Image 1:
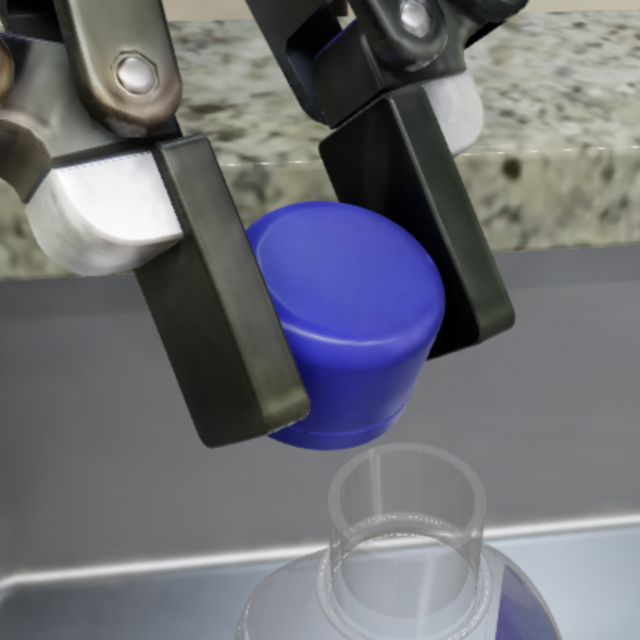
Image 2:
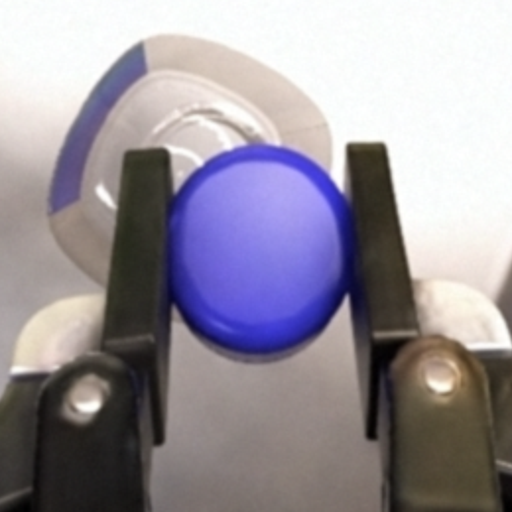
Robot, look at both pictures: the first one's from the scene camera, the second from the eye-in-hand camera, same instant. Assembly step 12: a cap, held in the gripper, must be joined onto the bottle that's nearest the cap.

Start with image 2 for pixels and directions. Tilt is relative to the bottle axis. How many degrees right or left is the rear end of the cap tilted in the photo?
4.8° left.
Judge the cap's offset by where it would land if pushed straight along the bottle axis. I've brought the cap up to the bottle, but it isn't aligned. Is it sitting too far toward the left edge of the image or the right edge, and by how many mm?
The right edge, 7.9 mm
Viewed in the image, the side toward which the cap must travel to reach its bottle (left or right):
Left
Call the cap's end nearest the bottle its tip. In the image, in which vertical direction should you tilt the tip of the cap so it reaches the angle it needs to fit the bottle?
Up
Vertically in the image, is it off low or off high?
Low
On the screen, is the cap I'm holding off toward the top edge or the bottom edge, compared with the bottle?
bottom
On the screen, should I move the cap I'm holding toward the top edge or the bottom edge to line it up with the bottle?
top
